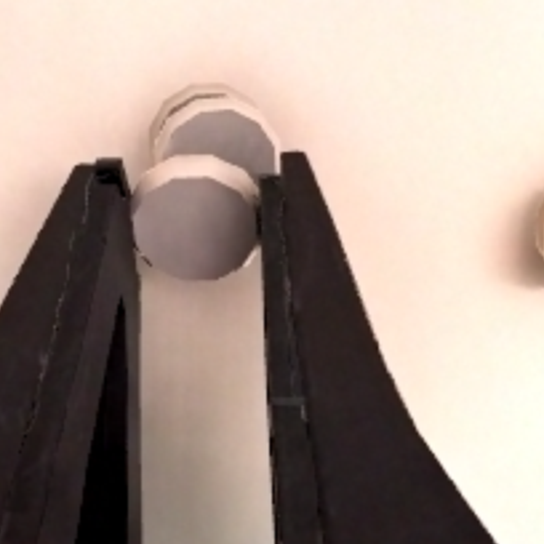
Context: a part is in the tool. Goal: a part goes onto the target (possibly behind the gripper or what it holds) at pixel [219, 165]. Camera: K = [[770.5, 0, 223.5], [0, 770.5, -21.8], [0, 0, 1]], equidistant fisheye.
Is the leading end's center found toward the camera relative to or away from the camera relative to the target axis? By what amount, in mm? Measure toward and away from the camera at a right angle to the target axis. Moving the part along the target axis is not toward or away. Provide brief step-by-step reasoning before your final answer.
Leading end at (197, 211), target at (219, 165)
Gap along the axis ≈ 4.4 mm
Pushed straight on, it lands at (195, 201)
Its miss has a component of 28.6 px away from the camera
Scale that way ≈ 7.75 px/mm
Offset = 28.6 / 7.75 = 3.7 mm
=> 3.7 mm away

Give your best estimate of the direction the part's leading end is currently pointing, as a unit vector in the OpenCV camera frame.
[0.02, -0.22, 0.98]

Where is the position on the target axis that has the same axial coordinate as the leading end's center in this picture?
(222, 174)
